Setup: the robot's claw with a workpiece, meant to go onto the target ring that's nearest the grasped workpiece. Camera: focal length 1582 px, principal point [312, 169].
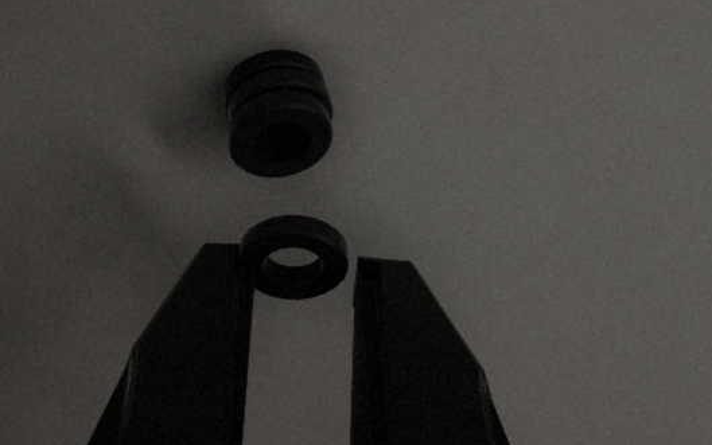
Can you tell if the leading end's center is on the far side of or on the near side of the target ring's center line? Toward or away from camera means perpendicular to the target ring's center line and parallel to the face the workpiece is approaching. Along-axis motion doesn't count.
far side

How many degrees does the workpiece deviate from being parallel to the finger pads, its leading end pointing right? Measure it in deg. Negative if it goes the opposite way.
0
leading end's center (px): [293, 248]
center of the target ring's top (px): [281, 143]
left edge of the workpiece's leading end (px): [240, 252]
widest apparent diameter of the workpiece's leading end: 109 px
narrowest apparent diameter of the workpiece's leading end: 69 px
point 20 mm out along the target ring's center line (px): [323, 318]
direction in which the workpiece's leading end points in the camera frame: [0.01, -0.74, 0.68]
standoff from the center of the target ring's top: 9.6 mm
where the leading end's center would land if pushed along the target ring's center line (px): [275, 169]
